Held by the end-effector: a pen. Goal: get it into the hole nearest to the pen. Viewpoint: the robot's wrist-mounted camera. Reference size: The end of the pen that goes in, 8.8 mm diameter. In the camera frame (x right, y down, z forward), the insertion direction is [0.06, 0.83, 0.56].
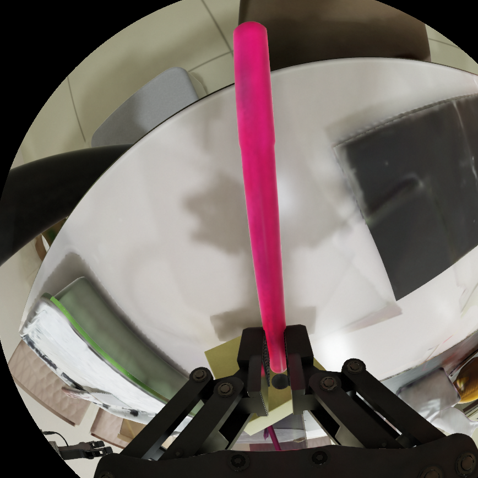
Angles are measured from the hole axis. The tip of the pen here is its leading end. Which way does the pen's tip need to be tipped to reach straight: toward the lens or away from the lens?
Away from the lens, by 5.3°.
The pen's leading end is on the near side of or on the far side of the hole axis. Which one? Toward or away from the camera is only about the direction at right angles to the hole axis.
near side
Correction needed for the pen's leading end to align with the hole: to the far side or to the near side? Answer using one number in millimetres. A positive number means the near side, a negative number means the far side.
-3.9
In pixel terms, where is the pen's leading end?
(279,367)
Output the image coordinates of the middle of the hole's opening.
(280,381)
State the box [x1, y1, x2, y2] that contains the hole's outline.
[272, 374, 288, 388]
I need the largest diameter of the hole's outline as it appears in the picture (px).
17 px
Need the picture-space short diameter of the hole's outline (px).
14 px
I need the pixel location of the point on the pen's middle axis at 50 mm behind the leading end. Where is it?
(269,279)
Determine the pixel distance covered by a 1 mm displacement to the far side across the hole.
1.5
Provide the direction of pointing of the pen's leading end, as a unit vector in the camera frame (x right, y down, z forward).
[0.06, 0.88, 0.48]
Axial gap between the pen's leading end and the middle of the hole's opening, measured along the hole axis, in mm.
25.3 mm
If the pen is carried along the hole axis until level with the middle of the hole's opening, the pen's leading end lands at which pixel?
(281,387)
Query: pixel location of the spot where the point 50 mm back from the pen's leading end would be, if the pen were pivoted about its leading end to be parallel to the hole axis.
(269,288)
